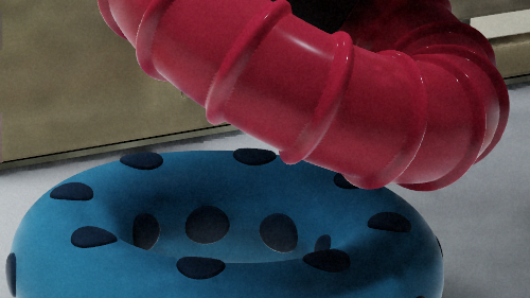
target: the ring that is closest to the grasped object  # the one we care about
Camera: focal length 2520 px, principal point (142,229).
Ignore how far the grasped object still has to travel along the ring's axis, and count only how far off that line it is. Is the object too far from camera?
Yes
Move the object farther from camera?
No
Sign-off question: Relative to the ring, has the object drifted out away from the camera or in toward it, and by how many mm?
Out away from the camera, 3.4 mm
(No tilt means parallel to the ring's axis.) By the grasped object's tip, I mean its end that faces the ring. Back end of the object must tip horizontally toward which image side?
Left
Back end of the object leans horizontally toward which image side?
Right
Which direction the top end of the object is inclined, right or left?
It is inclined to the right.
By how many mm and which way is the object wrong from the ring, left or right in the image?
8.0 mm right
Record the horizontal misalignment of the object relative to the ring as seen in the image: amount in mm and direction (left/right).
8.0 mm right
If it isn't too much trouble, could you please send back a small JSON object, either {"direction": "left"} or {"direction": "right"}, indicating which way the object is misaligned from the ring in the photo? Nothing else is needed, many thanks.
{"direction": "right"}
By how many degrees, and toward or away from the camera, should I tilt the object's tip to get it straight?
3 degrees, toward the camera.
